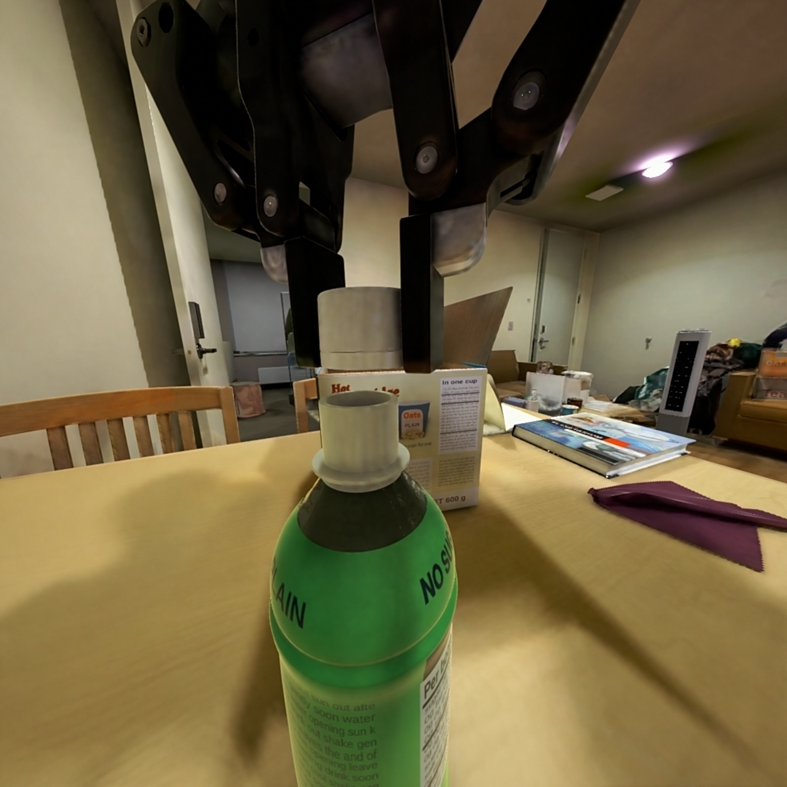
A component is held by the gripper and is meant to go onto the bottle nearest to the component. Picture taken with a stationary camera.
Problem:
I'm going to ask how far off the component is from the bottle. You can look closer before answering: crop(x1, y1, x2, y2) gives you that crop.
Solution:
crop(290, 300, 460, 470)
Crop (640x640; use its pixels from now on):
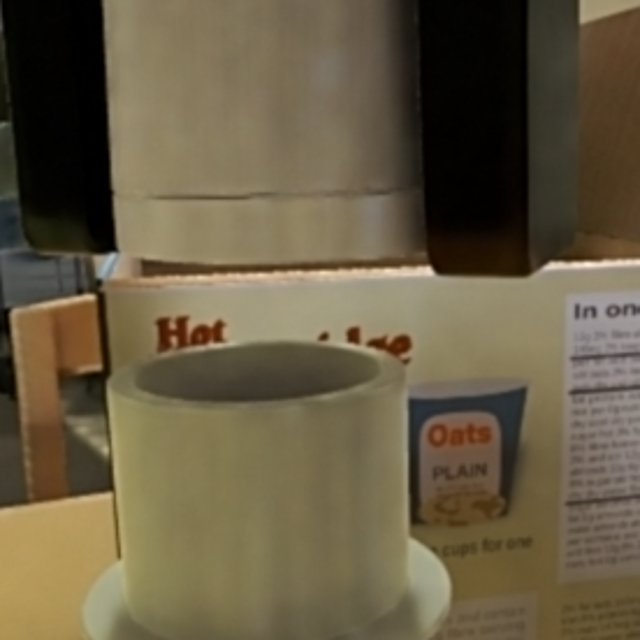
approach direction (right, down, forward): [0.02, 0.98, 0.21]
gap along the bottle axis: 10.6 mm
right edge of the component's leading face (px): (481, 234)
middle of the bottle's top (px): (259, 368)
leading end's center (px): (304, 241)
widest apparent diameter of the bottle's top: 301 px
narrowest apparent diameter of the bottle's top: 68 px
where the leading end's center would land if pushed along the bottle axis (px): (309, 362)
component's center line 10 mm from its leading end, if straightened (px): (300, 120)
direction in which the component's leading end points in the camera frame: [0.02, 0.98, 0.22]
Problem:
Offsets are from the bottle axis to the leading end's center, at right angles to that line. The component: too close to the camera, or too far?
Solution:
Too far
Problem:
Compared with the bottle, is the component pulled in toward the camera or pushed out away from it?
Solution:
Pushed out
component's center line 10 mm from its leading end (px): (299, 120)
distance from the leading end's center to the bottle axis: 4.6 mm
